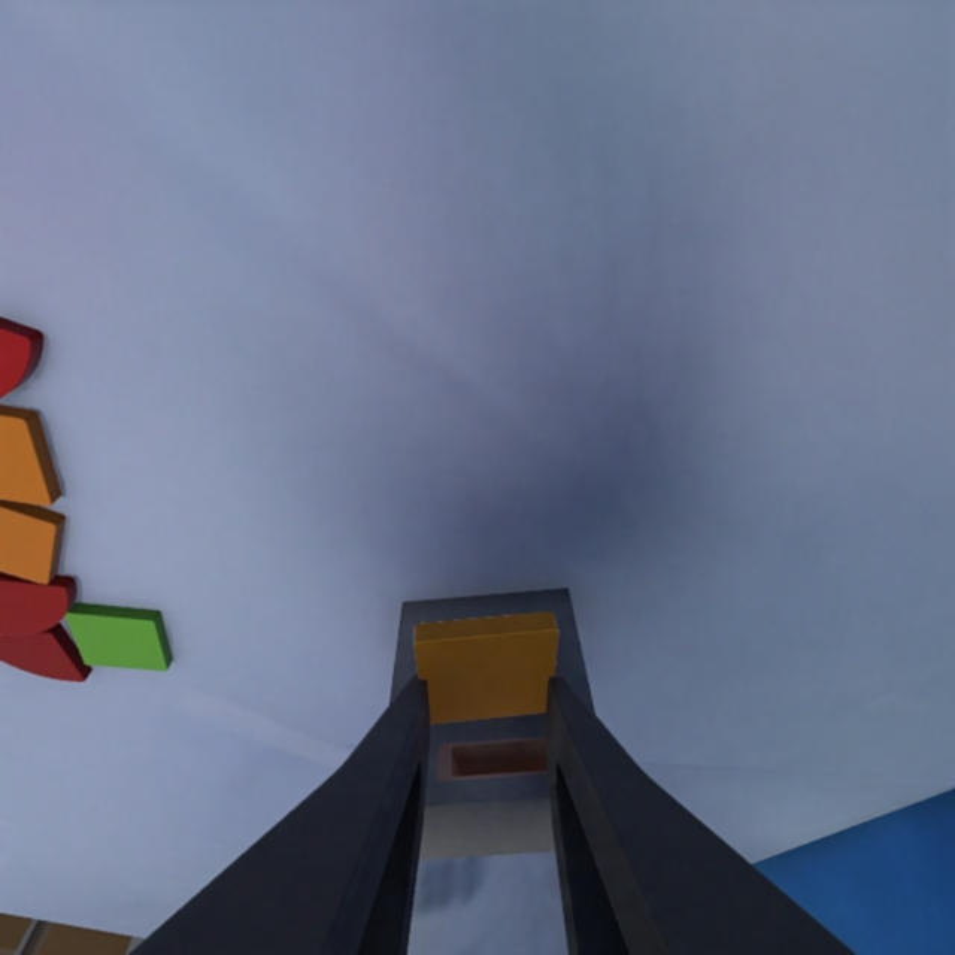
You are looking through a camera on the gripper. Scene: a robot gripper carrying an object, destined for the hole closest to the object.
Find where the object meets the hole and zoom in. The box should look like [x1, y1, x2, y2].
[360, 580, 640, 860]
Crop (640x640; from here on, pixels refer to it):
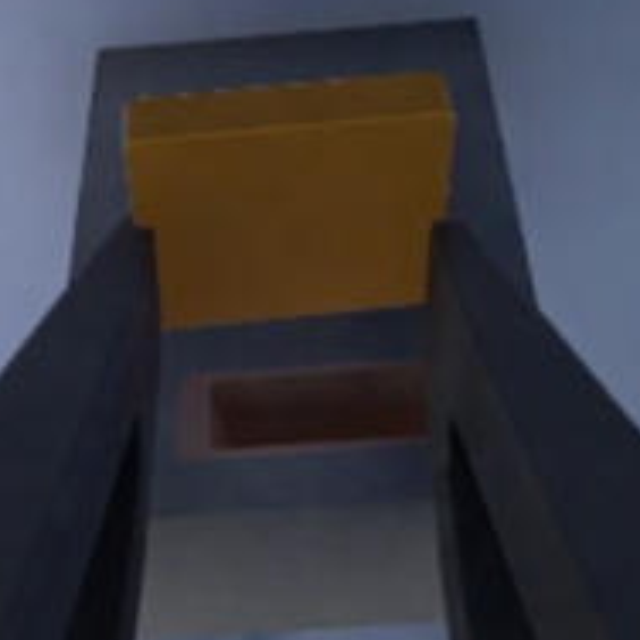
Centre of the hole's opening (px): (347, 405)
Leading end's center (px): (291, 293)
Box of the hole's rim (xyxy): [209, 361, 492, 450]
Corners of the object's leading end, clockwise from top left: (149, 284), (427, 256), (437, 303), (149, 333)
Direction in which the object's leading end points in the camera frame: [0.02, 0.82, 0.57]
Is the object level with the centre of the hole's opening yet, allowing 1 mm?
No
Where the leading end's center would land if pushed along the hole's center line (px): (311, 411)
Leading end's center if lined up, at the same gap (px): (332, 287)
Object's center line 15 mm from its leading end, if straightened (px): (275, 194)
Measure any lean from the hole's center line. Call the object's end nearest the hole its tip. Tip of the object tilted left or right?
Left
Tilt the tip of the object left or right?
Right
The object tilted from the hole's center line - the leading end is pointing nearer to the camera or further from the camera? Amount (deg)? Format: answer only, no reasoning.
0°
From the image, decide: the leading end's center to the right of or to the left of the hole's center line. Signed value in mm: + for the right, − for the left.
-3.7
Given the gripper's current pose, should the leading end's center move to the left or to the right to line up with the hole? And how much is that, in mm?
3.7 mm right
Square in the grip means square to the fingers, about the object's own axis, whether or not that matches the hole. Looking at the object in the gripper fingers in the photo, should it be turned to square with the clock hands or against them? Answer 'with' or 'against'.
with
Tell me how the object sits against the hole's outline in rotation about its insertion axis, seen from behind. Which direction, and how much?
Counterclockwise, 4 degrees
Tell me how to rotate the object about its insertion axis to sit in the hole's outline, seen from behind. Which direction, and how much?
Clockwise, 4 degrees
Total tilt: 5°
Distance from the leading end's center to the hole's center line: 3.7 mm
